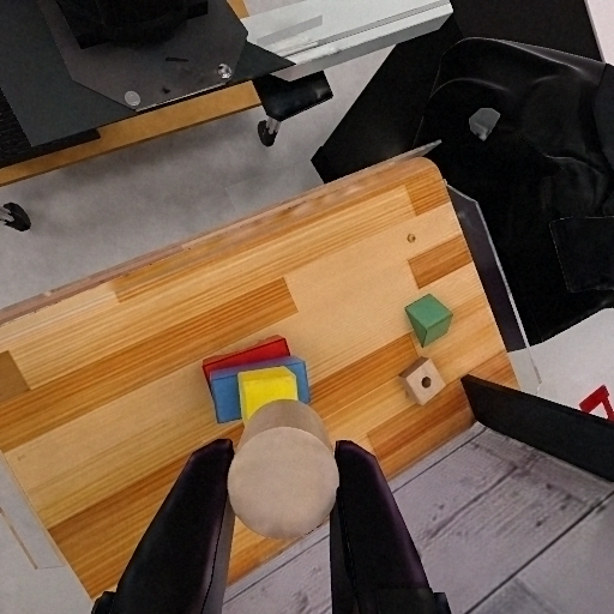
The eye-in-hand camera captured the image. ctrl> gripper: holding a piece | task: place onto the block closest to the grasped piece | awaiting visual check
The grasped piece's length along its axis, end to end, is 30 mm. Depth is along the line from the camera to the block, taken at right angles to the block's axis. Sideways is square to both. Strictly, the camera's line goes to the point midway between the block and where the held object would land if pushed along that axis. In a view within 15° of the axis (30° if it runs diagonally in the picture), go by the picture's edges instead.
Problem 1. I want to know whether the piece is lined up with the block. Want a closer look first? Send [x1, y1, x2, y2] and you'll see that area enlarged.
[150, 290, 410, 550]
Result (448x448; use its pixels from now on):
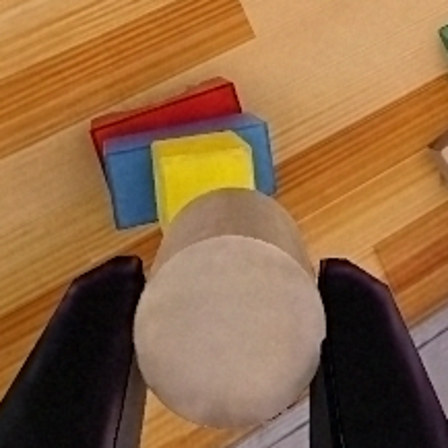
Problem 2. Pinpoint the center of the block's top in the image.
(210, 197)
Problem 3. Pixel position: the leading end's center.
(232, 258)
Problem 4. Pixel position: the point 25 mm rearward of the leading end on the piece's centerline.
(230, 317)
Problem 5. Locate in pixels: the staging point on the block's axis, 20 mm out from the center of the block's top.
(222, 216)
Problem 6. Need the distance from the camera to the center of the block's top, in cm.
20.1 cm
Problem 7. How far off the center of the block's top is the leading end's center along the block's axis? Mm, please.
75 mm
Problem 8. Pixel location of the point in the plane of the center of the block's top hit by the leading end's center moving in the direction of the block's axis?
(182, 169)
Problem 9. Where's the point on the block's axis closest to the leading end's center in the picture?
(274, 301)
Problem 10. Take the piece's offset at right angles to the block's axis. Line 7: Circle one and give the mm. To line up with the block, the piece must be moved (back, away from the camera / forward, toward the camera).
Back, away from the camera, 13 mm
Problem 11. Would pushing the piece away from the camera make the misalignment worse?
No
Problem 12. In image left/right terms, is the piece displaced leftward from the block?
Yes
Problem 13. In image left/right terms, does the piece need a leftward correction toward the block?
No
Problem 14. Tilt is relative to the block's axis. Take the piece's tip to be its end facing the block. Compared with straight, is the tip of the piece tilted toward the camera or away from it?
The tip is tilted 8° away from the camera.
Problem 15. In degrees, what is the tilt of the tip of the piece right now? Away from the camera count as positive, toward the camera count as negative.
+8°
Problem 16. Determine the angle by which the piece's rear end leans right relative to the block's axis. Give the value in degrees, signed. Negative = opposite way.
-10
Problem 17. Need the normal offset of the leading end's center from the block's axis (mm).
13 mm
